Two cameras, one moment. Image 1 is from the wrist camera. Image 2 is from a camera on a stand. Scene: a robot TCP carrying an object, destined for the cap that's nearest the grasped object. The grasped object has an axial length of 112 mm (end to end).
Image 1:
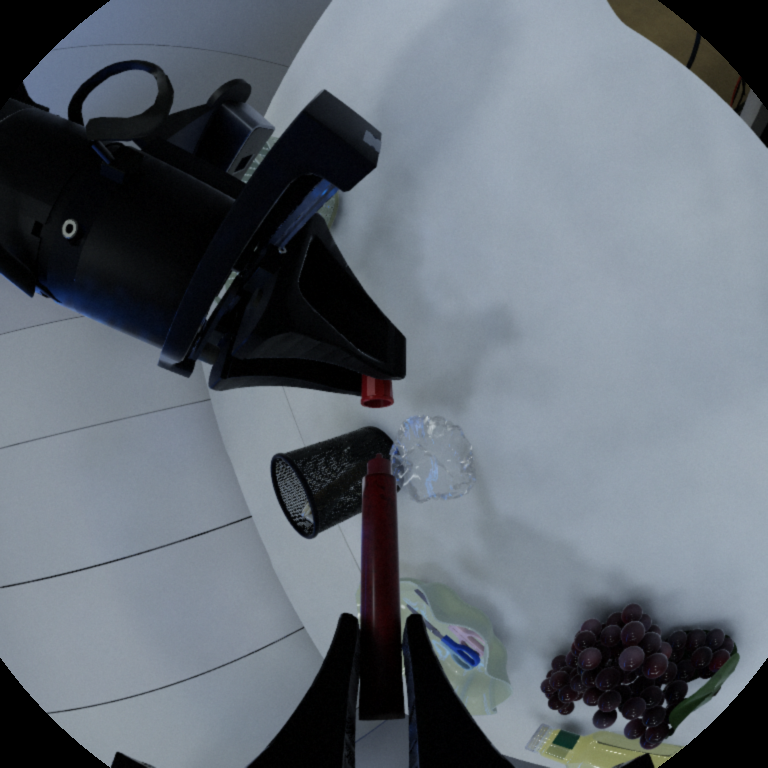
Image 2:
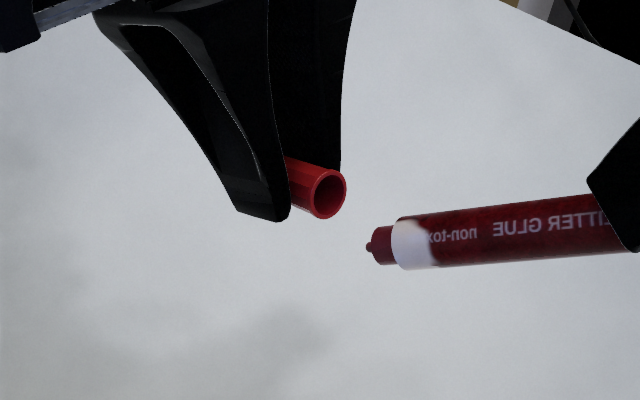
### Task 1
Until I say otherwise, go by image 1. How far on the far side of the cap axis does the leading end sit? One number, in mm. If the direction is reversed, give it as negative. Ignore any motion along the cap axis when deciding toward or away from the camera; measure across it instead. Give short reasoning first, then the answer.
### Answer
Image 1: leading end at (379, 453), cap at (377, 403)
Image 2: leading end at (366, 247), cap at (328, 195)
Let g be the gap along the axis, d the offset away from image 1's camera, and s the offset to the right in image 1
s ≈ 0.1 mm
In image 1 it looks 22.4 mm out along the axis: 0.96 g + 0.29 d = 22.4
In image 2 it looks 9.7 mm across the axis (down is positive): 1.0 d + 0.1 s = 9.7
Solving: g = 20.4 mm, d = 9.7 mm
Answer: 9.7
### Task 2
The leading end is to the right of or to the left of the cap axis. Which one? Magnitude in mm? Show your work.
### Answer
Leading end at (379, 453), cap at (377, 403)
Gap along the axis ≈ 20.4 mm
Pushed straight in, it lands at (377, 409)
Its miss has a component of 0.3 px to the right
Scale that way ≈ 2.23 px/mm
Offset = 0.3 / 2.23 = 0.1 mm
Answer: Right, 0.1 mm
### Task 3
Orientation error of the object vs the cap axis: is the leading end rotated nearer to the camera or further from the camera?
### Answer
Further
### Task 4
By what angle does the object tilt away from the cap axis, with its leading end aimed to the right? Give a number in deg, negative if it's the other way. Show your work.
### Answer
Leading end at (379, 453)
50 mm back along its center line: (380, 564)
If it were straight, that would be at (383, 564)
The difference has a component of 3.2 px to the left
At about 2.48 px/mm, that's 3.2 / 2.48 = 1.3 mm
Its back end leans asin(1.3 / 50) = 1° that way, so its leading end points to the right
Answer: 1
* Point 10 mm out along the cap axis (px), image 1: (378, 425)
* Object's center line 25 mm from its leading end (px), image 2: (444, 239)
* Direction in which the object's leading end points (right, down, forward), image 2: [-0.77, 0.11, 0.62]
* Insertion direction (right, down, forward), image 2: [-0.68, -0.26, 0.68]
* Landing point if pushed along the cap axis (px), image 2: (315, 226)
